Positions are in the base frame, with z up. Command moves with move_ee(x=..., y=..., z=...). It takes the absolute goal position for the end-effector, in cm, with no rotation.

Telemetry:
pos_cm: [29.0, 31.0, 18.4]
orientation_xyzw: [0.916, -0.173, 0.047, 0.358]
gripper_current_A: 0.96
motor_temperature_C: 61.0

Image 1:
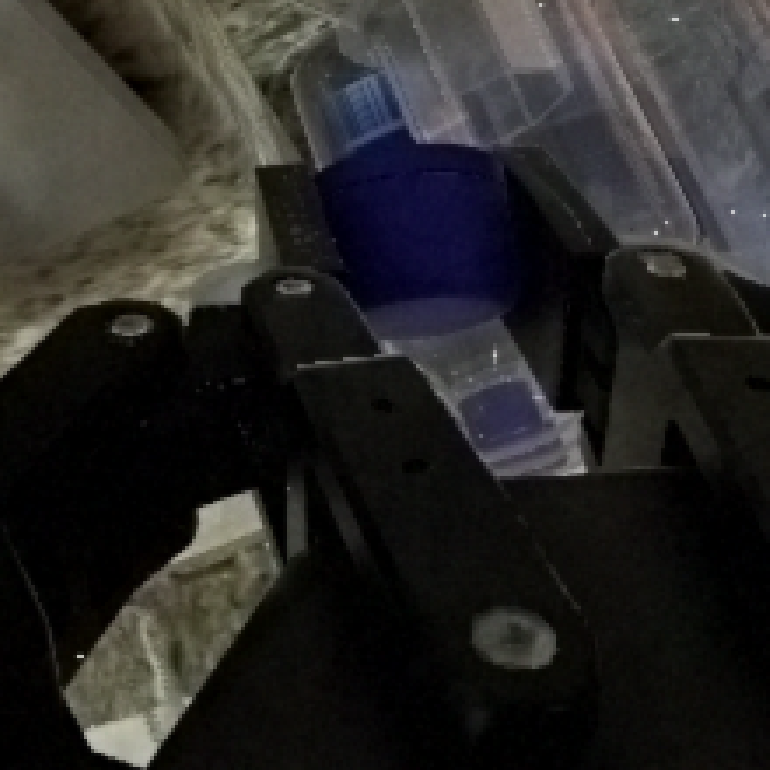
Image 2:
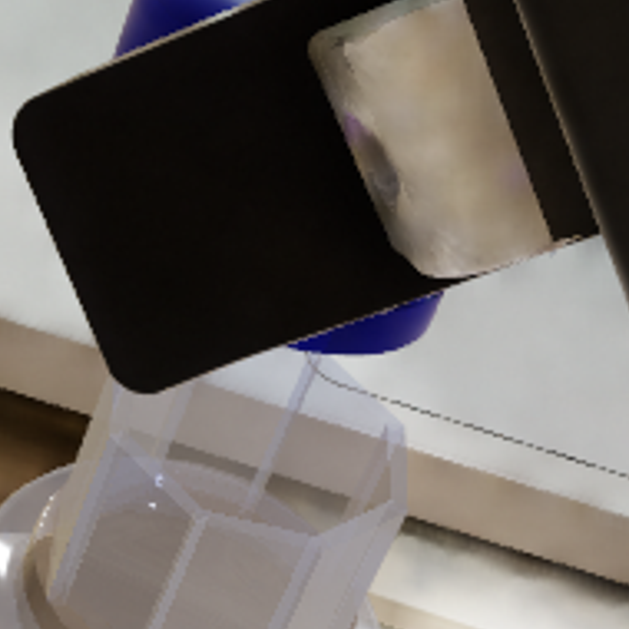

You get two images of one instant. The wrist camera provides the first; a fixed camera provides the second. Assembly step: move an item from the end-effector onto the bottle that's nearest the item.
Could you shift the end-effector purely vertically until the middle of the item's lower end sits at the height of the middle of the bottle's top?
move_ee(x=29.0, y=31.0, z=18.1)
